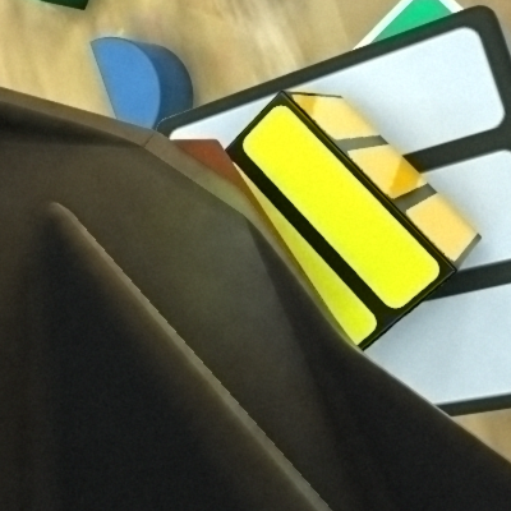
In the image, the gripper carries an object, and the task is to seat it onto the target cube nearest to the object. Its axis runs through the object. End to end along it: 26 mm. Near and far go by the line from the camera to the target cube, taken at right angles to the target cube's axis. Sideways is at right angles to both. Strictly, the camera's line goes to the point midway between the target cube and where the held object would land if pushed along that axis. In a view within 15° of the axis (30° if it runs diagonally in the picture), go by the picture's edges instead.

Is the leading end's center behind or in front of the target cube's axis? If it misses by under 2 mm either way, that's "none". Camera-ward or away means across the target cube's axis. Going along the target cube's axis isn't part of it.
behind
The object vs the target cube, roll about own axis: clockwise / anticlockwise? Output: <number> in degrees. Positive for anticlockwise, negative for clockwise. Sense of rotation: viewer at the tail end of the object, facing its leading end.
-9
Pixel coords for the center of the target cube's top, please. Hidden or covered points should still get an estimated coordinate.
[279, 257]
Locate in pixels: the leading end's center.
[192, 290]
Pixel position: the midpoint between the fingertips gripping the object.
[91, 266]
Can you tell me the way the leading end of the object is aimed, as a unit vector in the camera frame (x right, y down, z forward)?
[0.45, -0.03, 0.89]
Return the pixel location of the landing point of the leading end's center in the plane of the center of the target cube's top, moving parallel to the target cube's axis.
[221, 277]
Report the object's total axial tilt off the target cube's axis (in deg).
1
